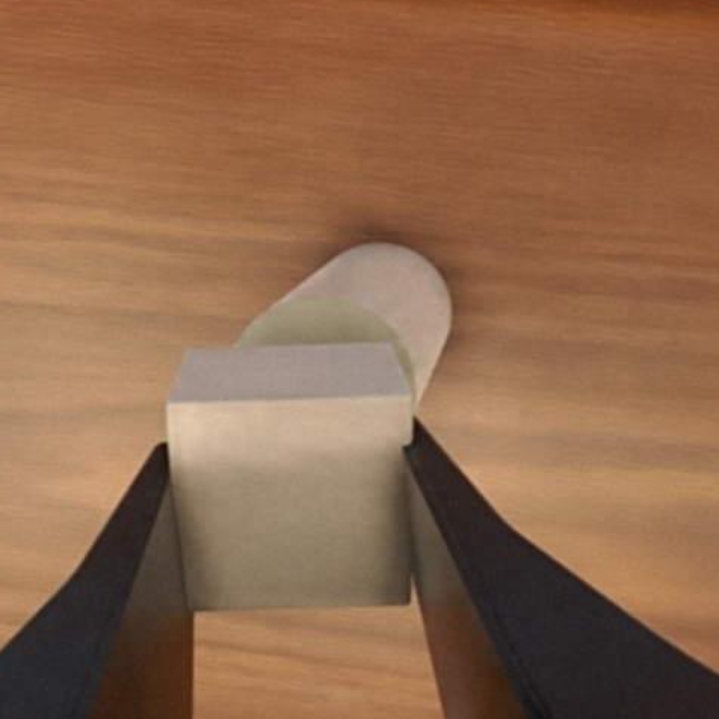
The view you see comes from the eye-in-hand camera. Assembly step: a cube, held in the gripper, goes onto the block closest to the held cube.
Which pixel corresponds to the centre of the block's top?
[320, 391]
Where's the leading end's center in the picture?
[290, 436]
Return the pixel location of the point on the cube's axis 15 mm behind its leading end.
[291, 472]
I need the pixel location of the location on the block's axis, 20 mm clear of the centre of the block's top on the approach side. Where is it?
[316, 430]
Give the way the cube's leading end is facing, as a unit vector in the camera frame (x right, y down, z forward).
[0.00, -0.30, 0.95]
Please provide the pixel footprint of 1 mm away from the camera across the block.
5.9
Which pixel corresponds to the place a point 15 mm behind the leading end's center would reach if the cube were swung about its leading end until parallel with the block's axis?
[284, 472]
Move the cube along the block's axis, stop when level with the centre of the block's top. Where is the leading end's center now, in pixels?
[295, 406]
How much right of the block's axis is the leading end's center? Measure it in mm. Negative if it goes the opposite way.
-3.6
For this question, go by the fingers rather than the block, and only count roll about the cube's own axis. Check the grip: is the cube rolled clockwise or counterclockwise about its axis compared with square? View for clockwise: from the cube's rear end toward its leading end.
Clockwise
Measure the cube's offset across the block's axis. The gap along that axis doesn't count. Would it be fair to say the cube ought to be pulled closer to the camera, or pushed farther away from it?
pulled
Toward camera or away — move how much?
3.2 mm toward the camera.
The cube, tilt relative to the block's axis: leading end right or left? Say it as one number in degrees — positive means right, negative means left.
-4
